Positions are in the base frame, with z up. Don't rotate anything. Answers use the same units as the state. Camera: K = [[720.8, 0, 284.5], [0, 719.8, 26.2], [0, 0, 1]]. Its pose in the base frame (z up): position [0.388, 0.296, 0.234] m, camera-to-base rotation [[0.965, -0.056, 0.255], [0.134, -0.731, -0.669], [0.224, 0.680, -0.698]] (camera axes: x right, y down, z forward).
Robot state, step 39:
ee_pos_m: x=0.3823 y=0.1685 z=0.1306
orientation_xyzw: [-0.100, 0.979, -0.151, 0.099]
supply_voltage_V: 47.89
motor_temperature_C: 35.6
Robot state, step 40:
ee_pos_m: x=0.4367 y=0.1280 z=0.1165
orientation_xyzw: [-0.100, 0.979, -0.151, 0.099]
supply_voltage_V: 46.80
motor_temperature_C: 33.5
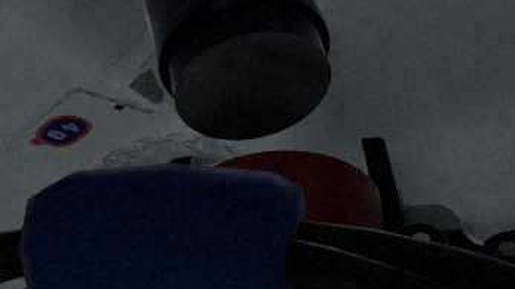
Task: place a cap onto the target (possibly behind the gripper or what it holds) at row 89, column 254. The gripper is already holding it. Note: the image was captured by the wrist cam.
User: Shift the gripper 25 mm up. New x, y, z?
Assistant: x=0.4367 y=0.1280 z=0.1415

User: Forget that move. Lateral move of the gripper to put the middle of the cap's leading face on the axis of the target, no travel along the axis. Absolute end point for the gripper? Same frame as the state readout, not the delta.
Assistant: x=0.4350 y=0.1406 z=0.1165
